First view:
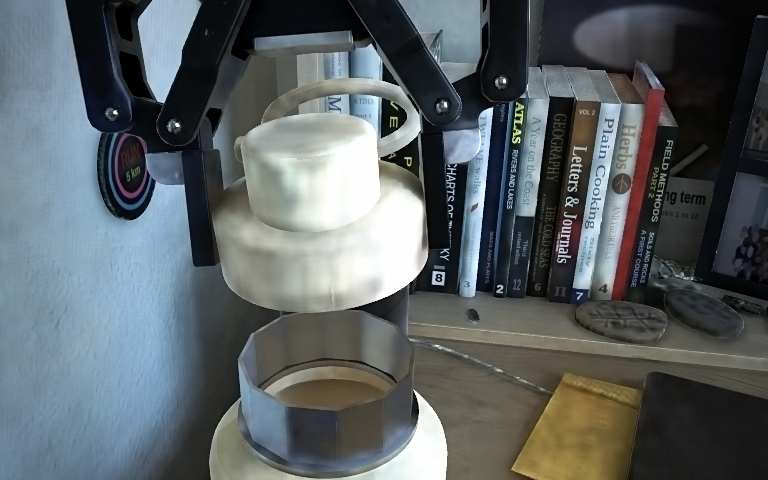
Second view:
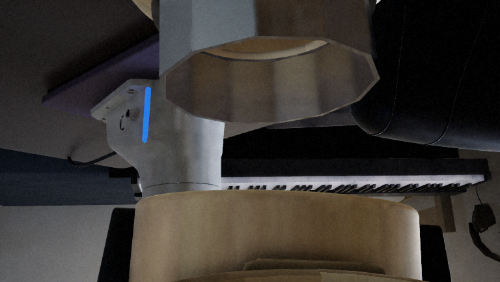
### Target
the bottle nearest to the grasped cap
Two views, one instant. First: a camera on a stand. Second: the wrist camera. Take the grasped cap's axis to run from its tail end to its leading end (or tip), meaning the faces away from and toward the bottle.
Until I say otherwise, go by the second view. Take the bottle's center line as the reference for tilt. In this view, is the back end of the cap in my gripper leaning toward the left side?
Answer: Yes
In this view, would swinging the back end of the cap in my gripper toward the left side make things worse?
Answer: Yes
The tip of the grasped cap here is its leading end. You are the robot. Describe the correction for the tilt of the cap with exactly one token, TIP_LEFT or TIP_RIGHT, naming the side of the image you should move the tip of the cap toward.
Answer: TIP_LEFT
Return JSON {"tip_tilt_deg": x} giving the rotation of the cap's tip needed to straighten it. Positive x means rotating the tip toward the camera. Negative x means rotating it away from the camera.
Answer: {"tip_tilt_deg": -2}
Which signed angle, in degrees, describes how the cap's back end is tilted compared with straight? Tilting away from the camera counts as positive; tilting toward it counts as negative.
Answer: +2°
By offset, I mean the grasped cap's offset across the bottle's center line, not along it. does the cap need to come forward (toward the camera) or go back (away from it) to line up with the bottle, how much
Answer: back, 5.8 mm
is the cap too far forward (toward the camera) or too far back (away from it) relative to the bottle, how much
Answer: too far forward, 5.8 mm
